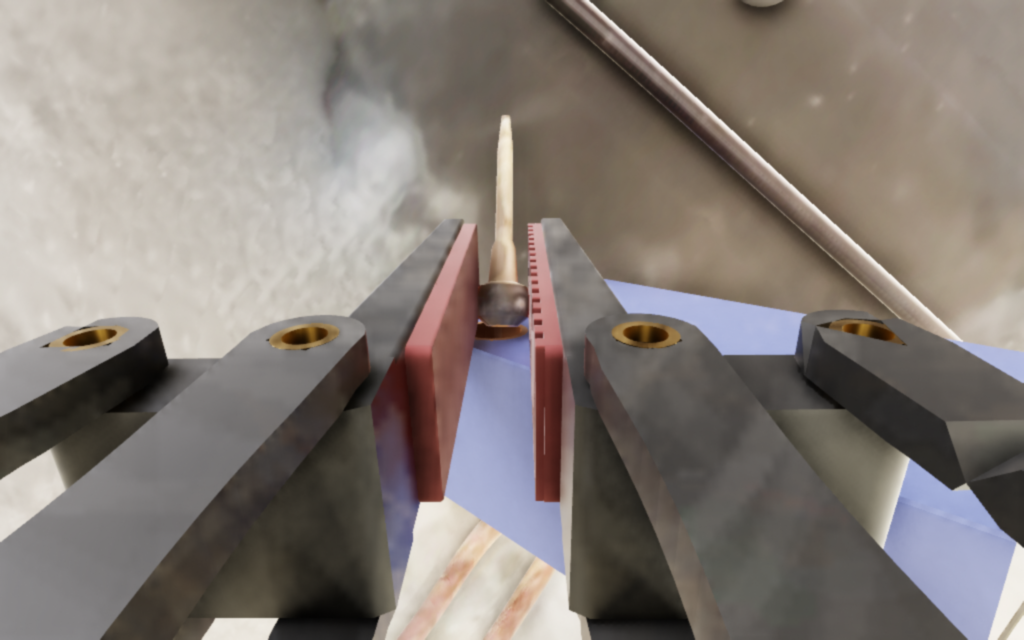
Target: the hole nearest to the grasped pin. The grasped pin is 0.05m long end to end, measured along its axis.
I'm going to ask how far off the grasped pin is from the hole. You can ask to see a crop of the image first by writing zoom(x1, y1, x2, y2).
zoom(320, 120, 600, 400)
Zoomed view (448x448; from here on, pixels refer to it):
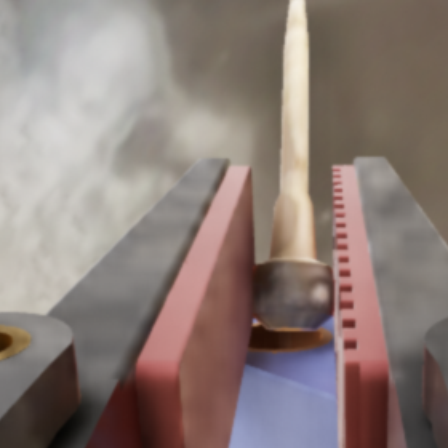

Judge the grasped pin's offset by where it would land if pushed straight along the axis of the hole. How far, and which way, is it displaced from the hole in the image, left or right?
2.3 mm right

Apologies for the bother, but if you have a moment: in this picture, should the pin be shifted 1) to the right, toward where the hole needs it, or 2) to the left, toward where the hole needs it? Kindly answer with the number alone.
2

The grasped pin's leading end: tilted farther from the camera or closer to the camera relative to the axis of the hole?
closer

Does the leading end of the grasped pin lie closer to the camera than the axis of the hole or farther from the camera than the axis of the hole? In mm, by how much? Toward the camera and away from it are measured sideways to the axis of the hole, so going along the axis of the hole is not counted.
closer, 4.5 mm

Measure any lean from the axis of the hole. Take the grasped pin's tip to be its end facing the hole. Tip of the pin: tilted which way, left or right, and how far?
2° to the left

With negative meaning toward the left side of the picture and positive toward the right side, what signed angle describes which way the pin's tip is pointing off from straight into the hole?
-2°

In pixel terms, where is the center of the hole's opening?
[276, 336]

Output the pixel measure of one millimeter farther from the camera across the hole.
2.0

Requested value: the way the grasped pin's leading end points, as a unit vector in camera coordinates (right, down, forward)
[-0.02, 1.00, -0.06]

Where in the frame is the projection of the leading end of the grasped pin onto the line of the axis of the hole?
[276, 321]

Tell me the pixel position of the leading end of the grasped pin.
[292, 330]

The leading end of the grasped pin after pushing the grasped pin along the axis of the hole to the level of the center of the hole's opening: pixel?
[292, 345]
